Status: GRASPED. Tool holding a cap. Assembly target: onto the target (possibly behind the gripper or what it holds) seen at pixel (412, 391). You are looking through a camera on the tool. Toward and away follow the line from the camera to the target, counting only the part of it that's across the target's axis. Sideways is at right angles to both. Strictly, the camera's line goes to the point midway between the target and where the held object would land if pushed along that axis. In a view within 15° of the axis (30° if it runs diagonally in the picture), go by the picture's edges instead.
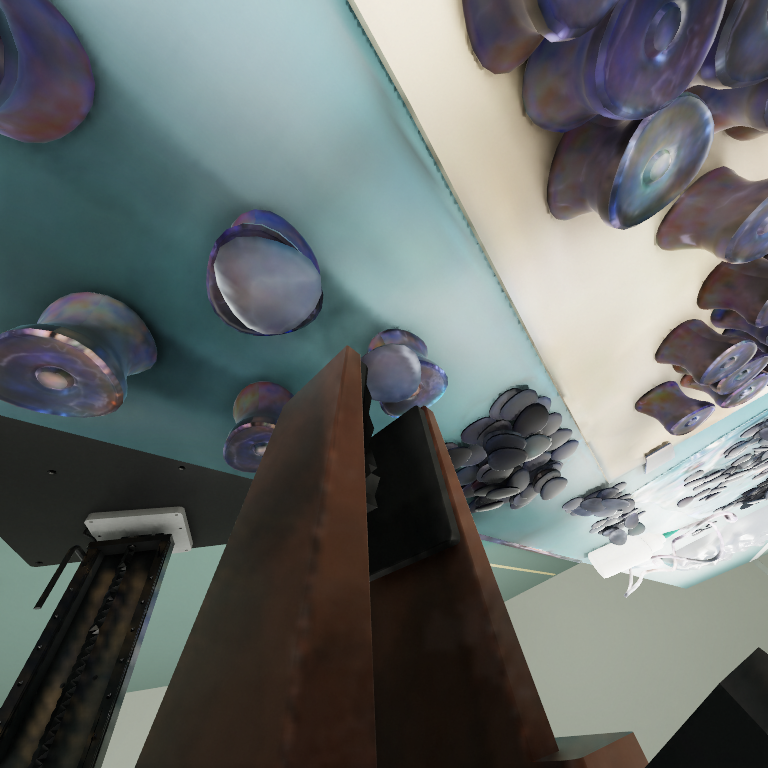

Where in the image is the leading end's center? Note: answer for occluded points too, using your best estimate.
[387, 374]
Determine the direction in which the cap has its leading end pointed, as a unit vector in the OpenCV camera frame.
[-0.08, -0.64, 0.77]
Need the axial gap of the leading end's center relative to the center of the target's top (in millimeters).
2.5 mm
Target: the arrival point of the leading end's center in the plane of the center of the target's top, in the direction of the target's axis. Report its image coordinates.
[384, 369]
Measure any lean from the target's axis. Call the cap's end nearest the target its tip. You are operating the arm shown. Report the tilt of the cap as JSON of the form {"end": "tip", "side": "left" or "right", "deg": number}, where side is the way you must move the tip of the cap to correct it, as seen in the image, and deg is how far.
{"end": "tip", "side": "left", "deg": 9.0}
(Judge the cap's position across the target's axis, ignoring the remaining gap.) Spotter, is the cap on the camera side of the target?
Yes
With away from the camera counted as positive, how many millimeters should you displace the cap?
12.6 mm
